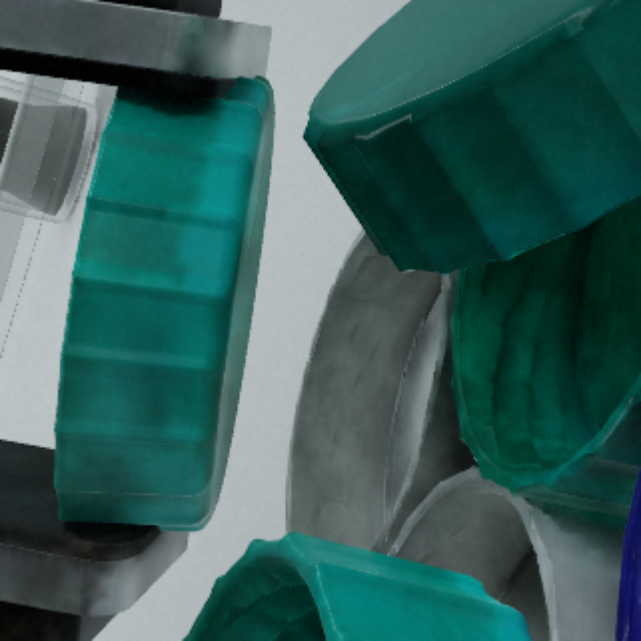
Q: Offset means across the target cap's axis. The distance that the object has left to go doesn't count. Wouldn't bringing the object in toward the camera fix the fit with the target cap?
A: No
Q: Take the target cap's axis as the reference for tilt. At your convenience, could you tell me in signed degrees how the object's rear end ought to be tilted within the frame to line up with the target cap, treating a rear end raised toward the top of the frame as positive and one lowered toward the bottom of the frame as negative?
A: +6°
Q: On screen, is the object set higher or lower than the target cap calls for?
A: higher
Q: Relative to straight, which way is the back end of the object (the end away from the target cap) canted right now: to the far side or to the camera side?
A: Far side
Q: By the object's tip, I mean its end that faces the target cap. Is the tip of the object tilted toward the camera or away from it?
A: toward
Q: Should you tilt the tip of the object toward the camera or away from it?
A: away
